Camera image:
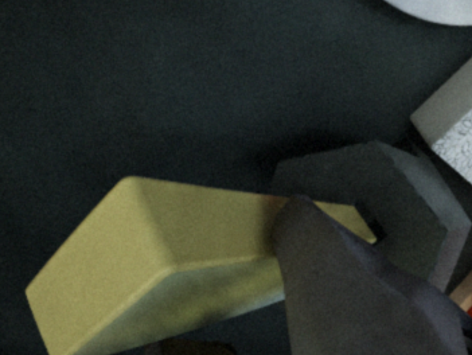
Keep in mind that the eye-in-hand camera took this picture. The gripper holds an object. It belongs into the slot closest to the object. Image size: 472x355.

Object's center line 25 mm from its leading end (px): x=285, y=257
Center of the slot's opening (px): x=336, y=246
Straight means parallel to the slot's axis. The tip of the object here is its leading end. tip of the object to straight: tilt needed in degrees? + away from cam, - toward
-5.9°
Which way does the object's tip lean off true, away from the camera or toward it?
Away
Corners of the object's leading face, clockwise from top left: x=280, y=259, x=354, y=204, x=378, y=239, x=302, y=293
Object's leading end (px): x=327, y=250
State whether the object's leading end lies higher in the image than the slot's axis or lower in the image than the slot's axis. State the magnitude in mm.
0.4 mm lower
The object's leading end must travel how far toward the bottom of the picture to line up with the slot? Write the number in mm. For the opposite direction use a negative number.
-0.4
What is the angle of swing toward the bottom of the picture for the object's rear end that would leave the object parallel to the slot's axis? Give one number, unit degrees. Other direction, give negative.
+0.6
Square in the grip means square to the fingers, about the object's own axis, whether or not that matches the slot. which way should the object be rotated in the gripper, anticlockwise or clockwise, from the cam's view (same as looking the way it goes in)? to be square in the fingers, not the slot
anticlockwise
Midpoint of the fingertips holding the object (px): x=252, y=282
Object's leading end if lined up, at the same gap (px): x=327, y=248
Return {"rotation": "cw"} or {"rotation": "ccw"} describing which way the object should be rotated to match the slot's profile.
{"rotation": "ccw"}
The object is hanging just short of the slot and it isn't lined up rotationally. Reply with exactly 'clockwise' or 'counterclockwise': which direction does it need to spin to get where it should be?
counterclockwise
